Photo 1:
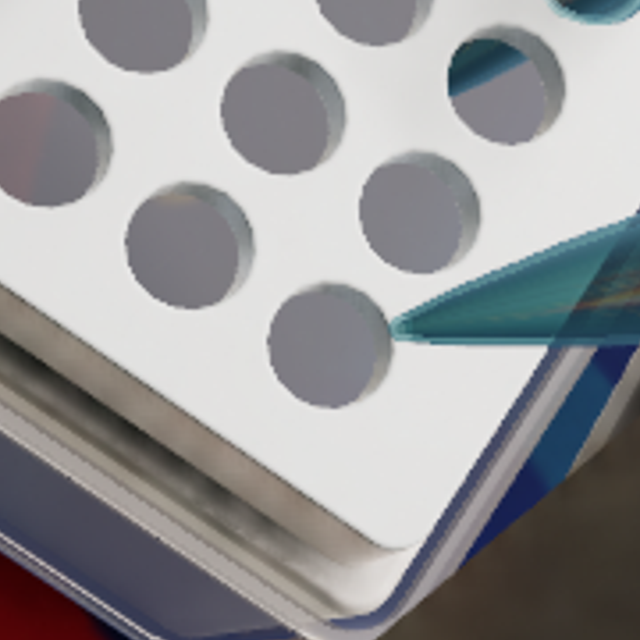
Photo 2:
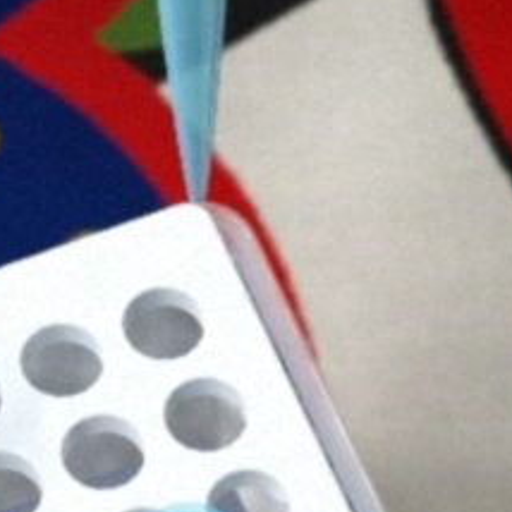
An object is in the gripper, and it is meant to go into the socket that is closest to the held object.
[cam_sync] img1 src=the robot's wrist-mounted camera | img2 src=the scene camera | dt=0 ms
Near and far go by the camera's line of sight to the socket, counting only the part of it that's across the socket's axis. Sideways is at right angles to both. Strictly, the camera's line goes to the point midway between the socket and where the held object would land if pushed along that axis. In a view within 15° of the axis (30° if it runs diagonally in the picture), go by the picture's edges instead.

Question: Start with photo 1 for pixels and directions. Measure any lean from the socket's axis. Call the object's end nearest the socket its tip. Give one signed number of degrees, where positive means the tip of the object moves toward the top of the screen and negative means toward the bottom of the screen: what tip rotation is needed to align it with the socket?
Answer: -6
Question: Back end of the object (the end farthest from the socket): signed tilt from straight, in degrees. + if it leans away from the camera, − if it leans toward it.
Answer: 2°
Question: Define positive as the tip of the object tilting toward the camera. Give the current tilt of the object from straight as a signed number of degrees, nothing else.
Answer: 2
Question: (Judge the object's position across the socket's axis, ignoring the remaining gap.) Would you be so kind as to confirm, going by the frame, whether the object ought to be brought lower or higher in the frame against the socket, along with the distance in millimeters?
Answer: Higher, 1 mm
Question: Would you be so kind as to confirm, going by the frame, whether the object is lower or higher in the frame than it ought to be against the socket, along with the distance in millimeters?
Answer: Lower, 1 mm
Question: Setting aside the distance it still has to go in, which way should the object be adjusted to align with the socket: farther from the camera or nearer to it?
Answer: Farther
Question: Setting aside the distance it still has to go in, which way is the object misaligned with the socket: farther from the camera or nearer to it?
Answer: Nearer
